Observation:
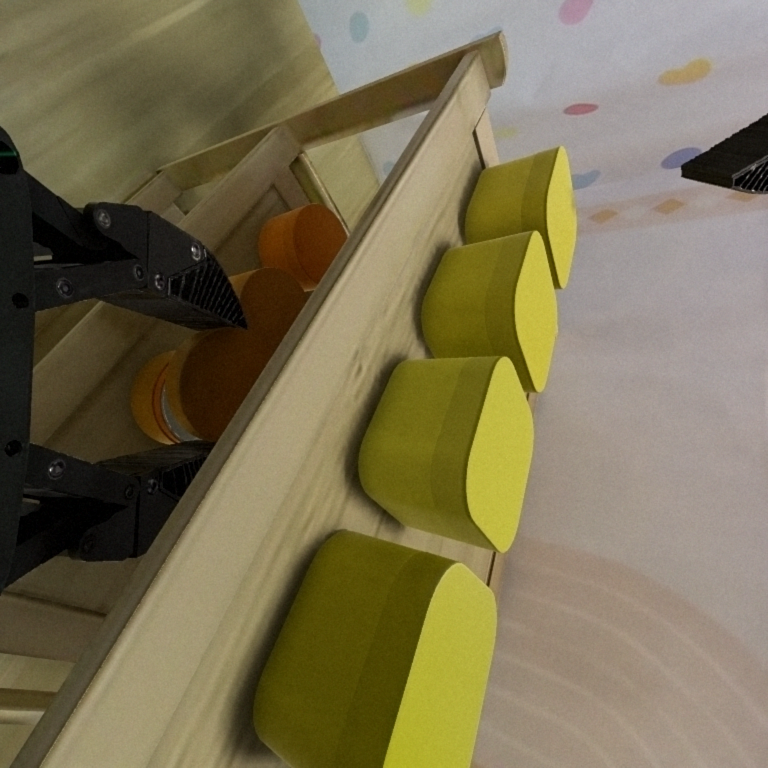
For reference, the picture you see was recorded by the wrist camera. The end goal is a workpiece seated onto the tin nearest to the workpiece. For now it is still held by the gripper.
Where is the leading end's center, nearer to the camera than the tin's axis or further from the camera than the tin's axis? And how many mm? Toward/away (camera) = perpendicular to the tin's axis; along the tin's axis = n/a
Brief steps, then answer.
Leading end at [222, 385], tin at [212, 399]
Gap along the axis ≈ 17.8 mm
Pushed straight on, it lands at [200, 384]
Its miss has a component of 12.8 px nearer to the camera
Scale that way ≈ 1.9 px/mm
Offset = 12.8 / 1.9 = 6.7 mm
=> Nearer, 6.7 mm
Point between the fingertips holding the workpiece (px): [223, 385]
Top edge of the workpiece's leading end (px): [225, 329]
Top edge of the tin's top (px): [216, 349]
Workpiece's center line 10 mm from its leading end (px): [235, 385]
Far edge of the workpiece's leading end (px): [267, 388]
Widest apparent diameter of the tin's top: 101 px
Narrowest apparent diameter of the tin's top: 92 px
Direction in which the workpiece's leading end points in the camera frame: [-0.83, 0.00, 0.56]
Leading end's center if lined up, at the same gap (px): [234, 400]
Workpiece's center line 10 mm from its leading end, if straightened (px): [235, 385]
